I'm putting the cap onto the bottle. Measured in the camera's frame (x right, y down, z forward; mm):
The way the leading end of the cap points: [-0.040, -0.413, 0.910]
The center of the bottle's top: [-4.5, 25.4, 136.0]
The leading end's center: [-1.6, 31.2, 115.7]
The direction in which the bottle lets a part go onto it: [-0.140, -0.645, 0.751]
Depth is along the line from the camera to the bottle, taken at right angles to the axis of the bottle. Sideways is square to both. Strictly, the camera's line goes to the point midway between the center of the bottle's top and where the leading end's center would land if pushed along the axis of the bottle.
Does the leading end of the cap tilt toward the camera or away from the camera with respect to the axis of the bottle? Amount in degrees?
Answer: away, 17 degrees
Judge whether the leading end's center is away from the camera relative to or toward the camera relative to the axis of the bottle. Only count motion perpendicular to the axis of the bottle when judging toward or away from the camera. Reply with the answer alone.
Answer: toward
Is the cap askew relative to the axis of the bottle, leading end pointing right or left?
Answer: right
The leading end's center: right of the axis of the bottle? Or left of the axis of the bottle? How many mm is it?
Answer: right, 0.9 mm
